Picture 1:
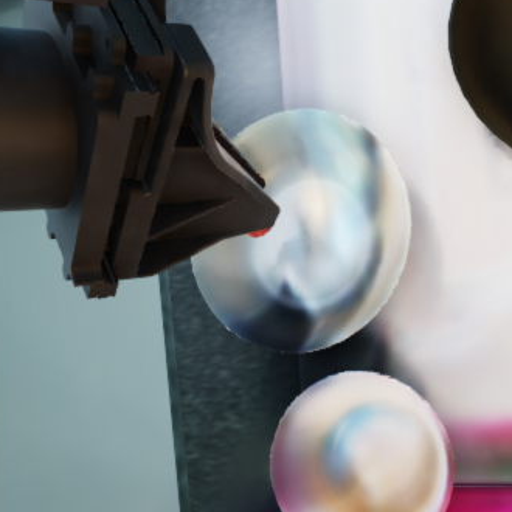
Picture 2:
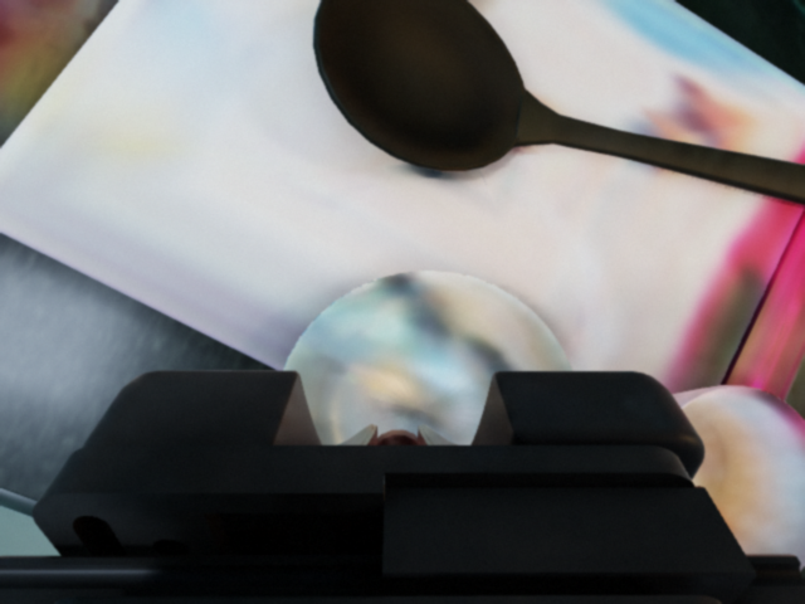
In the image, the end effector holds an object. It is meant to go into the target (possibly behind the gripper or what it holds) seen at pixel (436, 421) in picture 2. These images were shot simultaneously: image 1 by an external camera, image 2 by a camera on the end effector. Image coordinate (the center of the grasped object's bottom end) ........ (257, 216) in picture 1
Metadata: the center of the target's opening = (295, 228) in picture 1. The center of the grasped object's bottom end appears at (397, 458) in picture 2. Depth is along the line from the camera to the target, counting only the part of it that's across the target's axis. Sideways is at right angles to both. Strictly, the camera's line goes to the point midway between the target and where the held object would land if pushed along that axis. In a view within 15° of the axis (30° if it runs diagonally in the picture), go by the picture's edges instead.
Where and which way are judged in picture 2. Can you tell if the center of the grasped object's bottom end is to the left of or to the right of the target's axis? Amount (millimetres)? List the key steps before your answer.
Leading end at (397, 458), target at (436, 421)
Gap along the axis ≈ 3.1 mm
Pushed straight in, it lands at (395, 455)
Its miss has a component of 40.4 px to the left
Scale that way ≈ 2.68 px/mm
Offset = 40.4 / 2.68 = 15.1 mm
Final answer: Left, 15.1 mm
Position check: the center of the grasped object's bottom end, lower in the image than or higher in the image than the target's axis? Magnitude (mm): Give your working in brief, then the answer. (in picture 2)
Leading end at (397, 458), target at (436, 421)
Gap along the axis ≈ 3.1 mm
Pushed straight in, it lands at (395, 455)
Its miss has a component of 33.1 px toward the bottom of the picture
Scale that way ≈ 2.76 px/mm
Offset = 33.1 / 2.76 = 12.0 mm
Final answer: Lower, 12.0 mm
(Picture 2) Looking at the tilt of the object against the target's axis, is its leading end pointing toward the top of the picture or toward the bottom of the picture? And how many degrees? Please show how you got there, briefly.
Leading end at (397, 458)
10 mm back along its center line: (400, 465)
If it were straight, that would be at (401, 466)
The difference has a component of 1.2 px toward the top of the picture
At about 3.02 px/mm, that's 1.2 / 3.02 = 0.4 mm
Its back end leans asin(0.4 / 10) = 2° that way, so its leading end points toward the bottom of the picture
Final answer: Down, 2 degrees
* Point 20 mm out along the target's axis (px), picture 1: (277, 217)
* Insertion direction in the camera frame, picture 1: [0.30, 0.10, 0.95]
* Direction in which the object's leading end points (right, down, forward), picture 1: [0.27, 0.13, 0.95]
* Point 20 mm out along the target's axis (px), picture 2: (449, 433)
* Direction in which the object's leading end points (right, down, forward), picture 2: [-0.14, 0.09, 0.99]
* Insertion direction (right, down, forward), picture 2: [-0.15, 0.05, 0.99]
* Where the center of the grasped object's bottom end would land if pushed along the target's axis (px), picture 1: (260, 218)
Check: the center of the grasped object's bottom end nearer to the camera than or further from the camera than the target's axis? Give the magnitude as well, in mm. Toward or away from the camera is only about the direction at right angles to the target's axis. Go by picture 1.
Further, 18.7 mm
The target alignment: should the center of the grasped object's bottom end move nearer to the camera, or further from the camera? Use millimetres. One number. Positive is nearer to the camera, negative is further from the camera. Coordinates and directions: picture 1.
18.7
